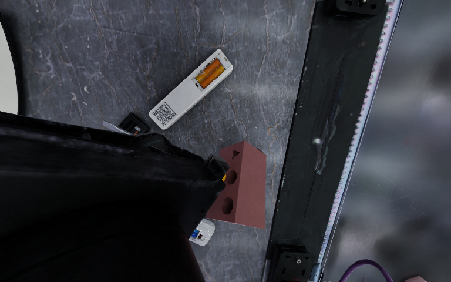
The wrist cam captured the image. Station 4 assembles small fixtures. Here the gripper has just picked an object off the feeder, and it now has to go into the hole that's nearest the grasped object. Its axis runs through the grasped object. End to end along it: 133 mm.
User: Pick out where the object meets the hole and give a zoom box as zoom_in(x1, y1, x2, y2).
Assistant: zoom_in(180, 140, 280, 240)
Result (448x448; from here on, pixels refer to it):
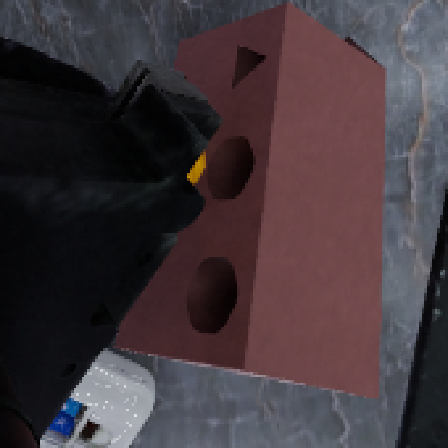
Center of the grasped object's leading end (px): (197, 170)
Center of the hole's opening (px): (229, 167)
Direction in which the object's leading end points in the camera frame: [0.81, 0.47, 0.36]
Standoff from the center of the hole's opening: 5 mm
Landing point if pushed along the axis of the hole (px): (210, 176)

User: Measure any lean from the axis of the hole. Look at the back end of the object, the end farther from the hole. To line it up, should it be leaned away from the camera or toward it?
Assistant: Toward it

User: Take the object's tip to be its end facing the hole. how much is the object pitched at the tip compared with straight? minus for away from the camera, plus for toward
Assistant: +11°

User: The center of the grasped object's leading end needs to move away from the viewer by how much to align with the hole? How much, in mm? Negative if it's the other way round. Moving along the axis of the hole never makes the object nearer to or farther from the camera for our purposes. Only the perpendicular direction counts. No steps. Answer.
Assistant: -6

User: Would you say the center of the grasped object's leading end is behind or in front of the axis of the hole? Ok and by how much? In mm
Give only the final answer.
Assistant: 6 mm behind

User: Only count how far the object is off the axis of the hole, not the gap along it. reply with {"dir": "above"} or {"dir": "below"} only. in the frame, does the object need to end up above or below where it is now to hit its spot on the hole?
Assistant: {"dir": "above"}

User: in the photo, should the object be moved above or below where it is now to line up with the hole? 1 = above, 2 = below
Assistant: 1
